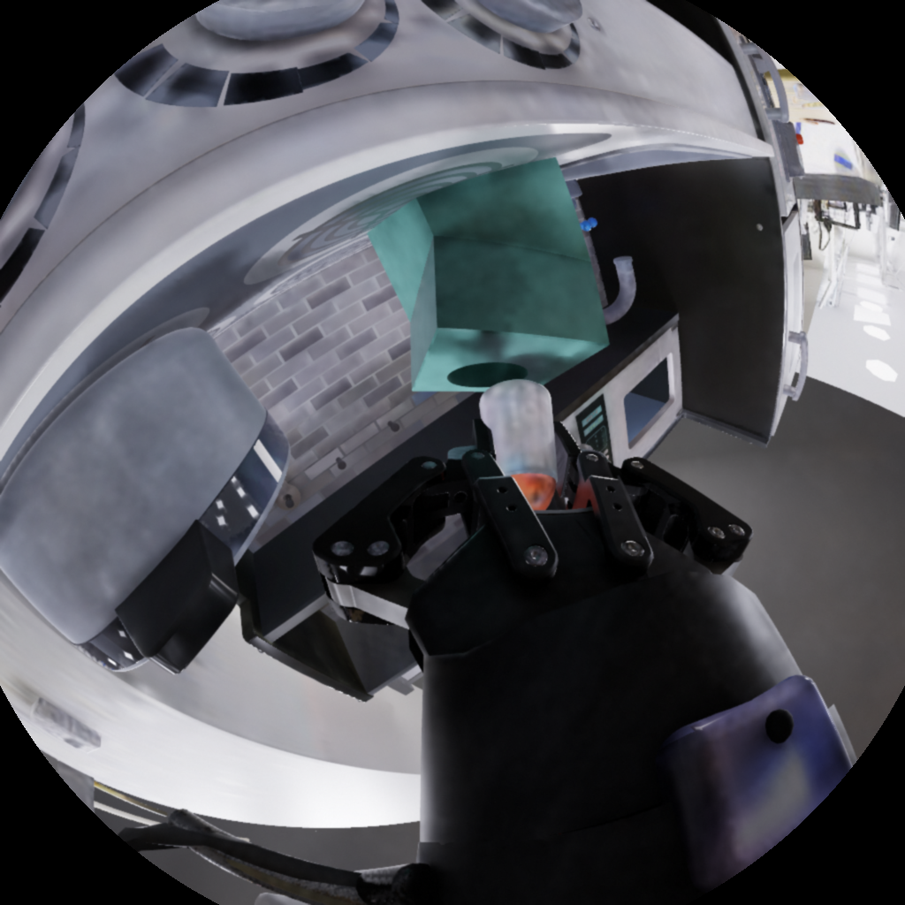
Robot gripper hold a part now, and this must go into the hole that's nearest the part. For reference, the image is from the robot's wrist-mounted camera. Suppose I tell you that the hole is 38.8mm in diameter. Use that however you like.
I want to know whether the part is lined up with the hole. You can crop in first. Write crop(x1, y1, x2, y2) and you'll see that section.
crop(400, 340, 600, 540)
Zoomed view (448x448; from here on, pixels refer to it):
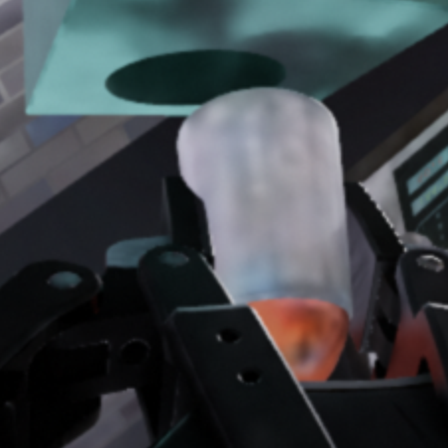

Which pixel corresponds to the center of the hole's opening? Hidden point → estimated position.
x=196, y=80

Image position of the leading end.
x=256, y=131

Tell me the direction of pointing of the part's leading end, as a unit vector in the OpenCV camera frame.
[0.00, -0.91, 0.42]

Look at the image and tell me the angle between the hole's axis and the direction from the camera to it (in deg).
72.6°

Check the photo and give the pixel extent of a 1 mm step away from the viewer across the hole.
1.4

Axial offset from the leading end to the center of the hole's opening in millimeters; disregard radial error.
10 mm

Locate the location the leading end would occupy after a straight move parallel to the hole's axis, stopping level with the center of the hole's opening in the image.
x=253, y=90

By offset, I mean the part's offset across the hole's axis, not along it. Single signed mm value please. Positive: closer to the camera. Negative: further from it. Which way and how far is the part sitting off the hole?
-11

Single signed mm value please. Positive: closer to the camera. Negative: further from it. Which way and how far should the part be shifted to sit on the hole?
11

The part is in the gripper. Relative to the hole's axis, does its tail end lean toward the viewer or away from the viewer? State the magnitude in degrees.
Toward, 19.9°
